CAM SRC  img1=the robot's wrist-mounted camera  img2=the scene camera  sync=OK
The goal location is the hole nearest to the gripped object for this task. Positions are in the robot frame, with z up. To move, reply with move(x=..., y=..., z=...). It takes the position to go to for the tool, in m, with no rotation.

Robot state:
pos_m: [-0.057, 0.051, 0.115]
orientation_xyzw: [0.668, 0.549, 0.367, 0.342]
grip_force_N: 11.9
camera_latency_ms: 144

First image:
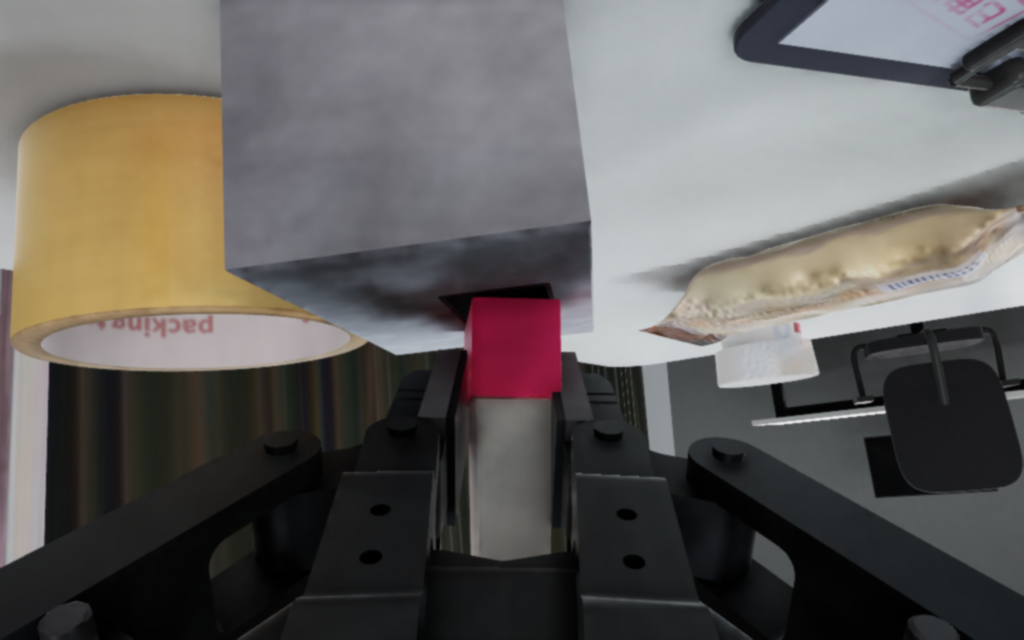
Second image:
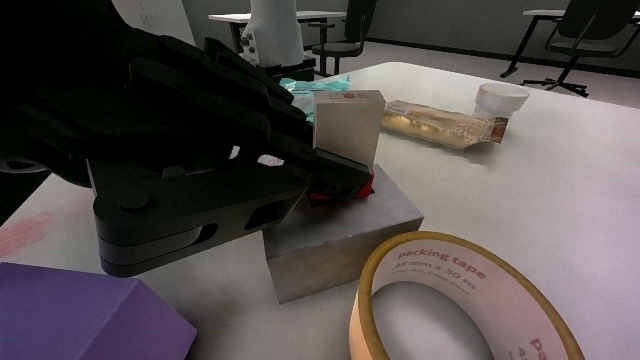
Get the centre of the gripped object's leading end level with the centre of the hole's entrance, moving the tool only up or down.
move(x=-0.057, y=0.051, z=0.114)
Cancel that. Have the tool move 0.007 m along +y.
move(x=-0.057, y=0.058, z=0.115)
